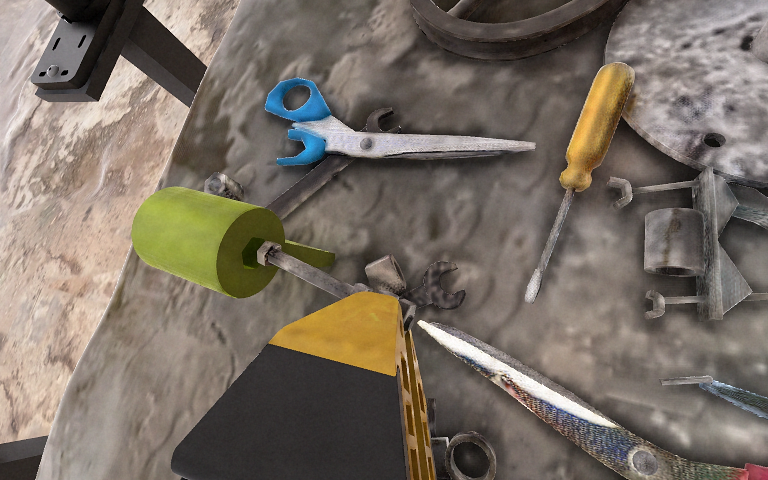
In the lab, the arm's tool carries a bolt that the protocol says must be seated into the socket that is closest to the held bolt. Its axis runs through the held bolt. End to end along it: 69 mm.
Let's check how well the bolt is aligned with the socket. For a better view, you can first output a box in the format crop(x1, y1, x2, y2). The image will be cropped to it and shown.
crop(200, 170, 340, 310)
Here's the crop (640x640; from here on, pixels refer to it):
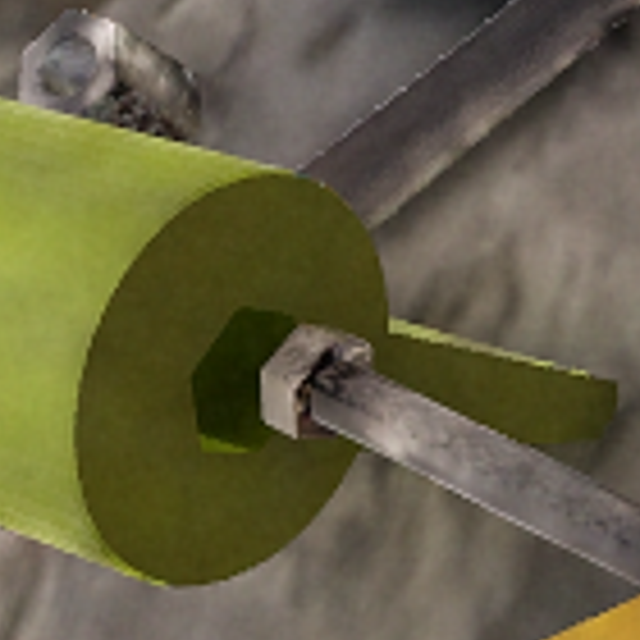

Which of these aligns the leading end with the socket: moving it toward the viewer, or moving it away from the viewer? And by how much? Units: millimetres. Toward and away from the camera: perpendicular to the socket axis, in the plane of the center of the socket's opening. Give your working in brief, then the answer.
Leading end at (302, 374), socket at (249, 381)
Gap along the axis ≈ 8.0 mm
Pushed straight in, it lands at (236, 354)
Its miss has a component of 21.4 px toward the viewer
Scale that way ≈ 7.3 px/mm
Offset = 21.4 / 7.3 = 2.9 mm
Answer: away, 2.9 mm

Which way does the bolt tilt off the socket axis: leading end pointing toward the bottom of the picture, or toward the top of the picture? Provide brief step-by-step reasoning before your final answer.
Leading end at (302, 374)
30 mm back along its center line: (562, 504)
If it were straight, that would be at (577, 459)
The difference has a component of 47.2 px toward the bottom of the picture
At about 11.92 px/mm, that's 47.2 / 11.92 = 4.0 mm
Its back end leans asin(4.0 / 30) = 8° that way, so its leading end points toward the top of the picture
Answer: up
